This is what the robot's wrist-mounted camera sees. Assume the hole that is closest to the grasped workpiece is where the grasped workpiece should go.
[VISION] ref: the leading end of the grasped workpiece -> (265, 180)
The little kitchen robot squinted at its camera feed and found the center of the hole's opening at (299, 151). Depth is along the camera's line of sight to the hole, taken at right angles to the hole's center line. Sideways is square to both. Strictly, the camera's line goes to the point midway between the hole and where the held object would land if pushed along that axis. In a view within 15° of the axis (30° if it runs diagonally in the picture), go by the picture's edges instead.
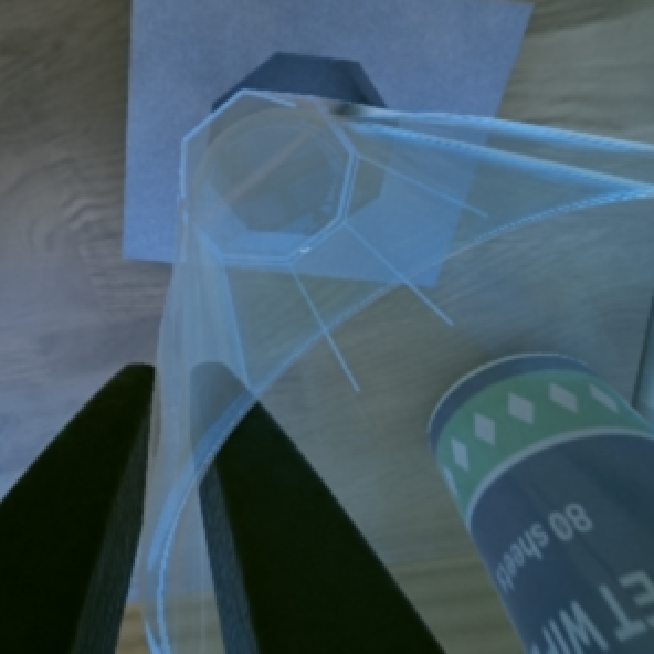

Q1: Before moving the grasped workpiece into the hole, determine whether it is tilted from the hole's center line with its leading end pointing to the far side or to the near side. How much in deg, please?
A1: far side, 1°
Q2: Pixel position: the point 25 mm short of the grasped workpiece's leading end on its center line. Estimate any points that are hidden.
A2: (284, 204)
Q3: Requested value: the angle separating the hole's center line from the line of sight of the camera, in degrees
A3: 20°
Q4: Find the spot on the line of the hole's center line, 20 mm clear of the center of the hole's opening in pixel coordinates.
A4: (309, 170)
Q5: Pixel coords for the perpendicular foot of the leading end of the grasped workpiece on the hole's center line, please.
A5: (305, 162)
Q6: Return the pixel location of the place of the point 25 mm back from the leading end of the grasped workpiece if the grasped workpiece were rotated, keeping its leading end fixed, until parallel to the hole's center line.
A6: (273, 210)
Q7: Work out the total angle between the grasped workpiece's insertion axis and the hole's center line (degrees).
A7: 8°
